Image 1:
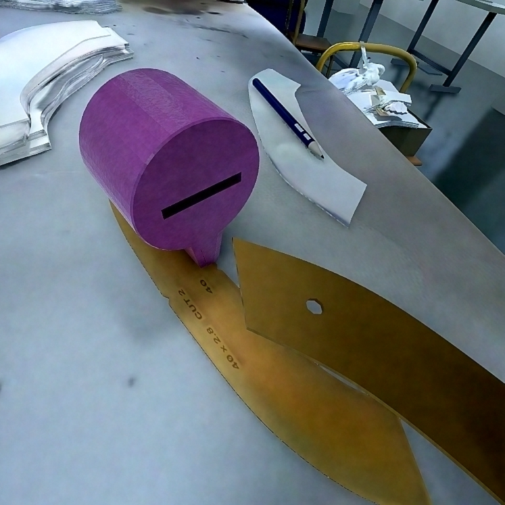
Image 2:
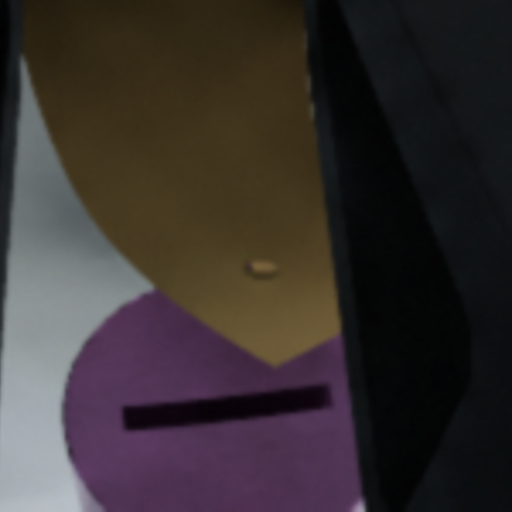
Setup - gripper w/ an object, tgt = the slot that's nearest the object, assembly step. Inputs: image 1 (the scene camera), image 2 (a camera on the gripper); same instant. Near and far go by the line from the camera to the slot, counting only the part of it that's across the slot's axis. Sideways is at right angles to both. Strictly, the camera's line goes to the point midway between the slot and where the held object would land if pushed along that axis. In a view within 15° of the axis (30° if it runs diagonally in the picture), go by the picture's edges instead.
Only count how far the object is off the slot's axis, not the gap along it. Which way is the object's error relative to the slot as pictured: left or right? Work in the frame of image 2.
Right

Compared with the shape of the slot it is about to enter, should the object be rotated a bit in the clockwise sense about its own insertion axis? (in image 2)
No

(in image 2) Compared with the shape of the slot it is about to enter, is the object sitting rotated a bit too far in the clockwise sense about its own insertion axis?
Yes

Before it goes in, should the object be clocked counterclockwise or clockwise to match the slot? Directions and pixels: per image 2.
counterclockwise
